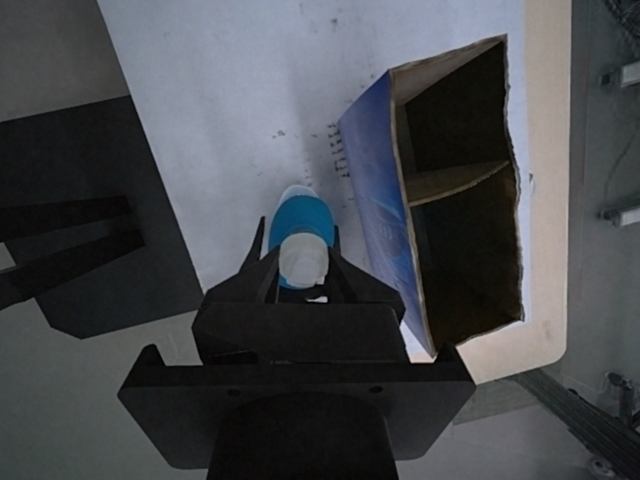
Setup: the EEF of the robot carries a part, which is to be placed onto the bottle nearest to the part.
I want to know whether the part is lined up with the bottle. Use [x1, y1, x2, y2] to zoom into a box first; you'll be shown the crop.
[240, 210, 340, 310]
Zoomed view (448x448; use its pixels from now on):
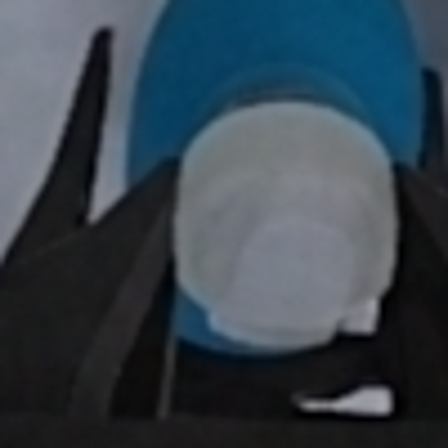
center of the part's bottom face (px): [286, 186]
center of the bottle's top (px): [284, 175]
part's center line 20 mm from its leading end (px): [285, 286]
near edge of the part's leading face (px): [263, 104]
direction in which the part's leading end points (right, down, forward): [-0.04, -0.64, 0.77]
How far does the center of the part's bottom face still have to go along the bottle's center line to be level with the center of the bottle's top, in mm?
Hard to tell at this size: roughly 5 to 24 mm. A closer look would help.
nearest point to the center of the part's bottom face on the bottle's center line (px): [287, 189]
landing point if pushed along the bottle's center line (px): [284, 173]
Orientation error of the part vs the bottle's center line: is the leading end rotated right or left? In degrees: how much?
right, 7.9 degrees
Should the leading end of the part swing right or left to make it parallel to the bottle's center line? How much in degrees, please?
left, 7.9 degrees
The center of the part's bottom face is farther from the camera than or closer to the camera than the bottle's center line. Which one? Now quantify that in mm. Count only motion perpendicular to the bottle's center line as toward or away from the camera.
closer, 0.4 mm
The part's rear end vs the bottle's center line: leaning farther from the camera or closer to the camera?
farther
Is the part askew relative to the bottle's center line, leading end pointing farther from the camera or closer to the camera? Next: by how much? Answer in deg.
closer, 25.9 degrees
